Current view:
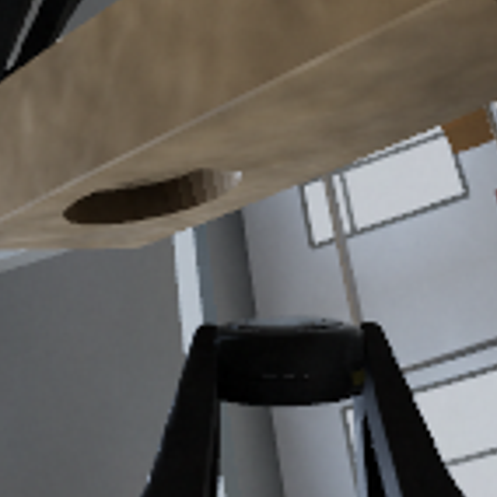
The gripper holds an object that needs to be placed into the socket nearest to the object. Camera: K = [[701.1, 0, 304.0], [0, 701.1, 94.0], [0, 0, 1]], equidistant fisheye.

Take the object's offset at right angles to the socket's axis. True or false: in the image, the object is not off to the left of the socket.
True

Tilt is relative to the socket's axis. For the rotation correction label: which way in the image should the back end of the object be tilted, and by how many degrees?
Right, 14°

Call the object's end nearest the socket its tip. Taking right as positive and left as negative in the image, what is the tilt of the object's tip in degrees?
14°

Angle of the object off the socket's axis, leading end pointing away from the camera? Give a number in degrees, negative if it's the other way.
-8

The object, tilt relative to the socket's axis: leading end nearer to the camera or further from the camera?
Nearer

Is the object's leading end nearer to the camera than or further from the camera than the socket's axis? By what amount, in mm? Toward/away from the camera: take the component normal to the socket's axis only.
Hard to tell from this view: probably between 13.0 mm nearer and 0.0 mm. A closer look or another angle would help.
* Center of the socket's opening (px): [153, 199]
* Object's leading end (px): [284, 319]
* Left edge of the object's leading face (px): [211, 321]
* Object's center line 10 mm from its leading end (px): [285, 375]
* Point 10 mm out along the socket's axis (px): [165, 249]
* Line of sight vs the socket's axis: 77 degrees
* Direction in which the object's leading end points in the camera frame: [-0.02, -0.97, 0.22]
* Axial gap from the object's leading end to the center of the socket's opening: 28.5 mm
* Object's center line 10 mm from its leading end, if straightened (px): [300, 374]
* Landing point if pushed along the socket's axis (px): [243, 168]
